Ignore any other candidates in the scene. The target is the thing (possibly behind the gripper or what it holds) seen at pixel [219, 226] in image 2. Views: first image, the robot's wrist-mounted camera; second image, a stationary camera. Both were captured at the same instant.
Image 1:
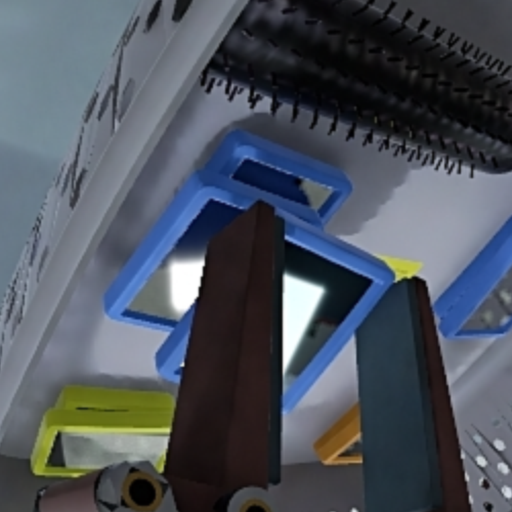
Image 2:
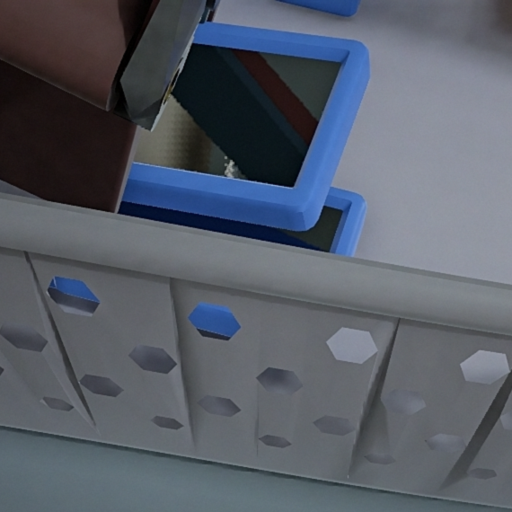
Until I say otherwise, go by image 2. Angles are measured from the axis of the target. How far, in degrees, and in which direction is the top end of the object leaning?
13° to the left

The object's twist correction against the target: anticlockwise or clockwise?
The twist correction is anticlockwise.

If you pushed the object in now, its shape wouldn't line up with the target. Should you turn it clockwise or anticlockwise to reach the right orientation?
Turn it anticlockwise.

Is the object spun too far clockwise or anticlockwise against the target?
clockwise

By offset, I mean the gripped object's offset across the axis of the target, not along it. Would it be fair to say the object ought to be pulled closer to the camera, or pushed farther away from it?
pulled

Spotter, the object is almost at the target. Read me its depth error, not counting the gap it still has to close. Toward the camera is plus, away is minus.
-10.6 mm

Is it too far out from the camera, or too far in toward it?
Too far out from the camera, 10.6 mm.

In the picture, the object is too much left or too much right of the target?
Too much left

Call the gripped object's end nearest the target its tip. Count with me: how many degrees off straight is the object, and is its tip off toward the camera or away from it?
9 degrees, away from the camera.

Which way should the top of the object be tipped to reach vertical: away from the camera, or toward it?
away
